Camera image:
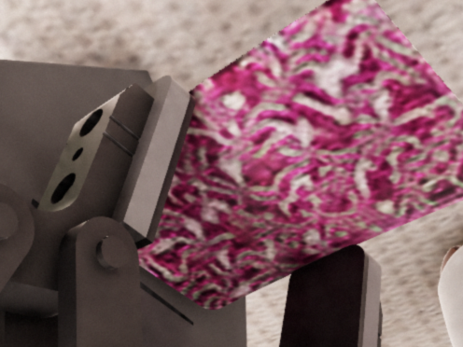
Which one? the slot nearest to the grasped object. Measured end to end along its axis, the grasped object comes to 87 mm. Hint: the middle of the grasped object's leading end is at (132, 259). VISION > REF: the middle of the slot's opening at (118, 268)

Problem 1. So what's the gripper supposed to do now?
Tilt the grasped object's back end 8° away from the viewer, pivoting on its leading end. Move the grasped object 0.3 cm toward the viewer. Then slide it straight in.
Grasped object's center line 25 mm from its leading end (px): (204, 220)
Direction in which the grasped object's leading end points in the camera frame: [-0.71, 0.42, 0.57]
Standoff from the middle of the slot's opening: 0.3 cm
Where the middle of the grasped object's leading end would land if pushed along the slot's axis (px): (124, 264)
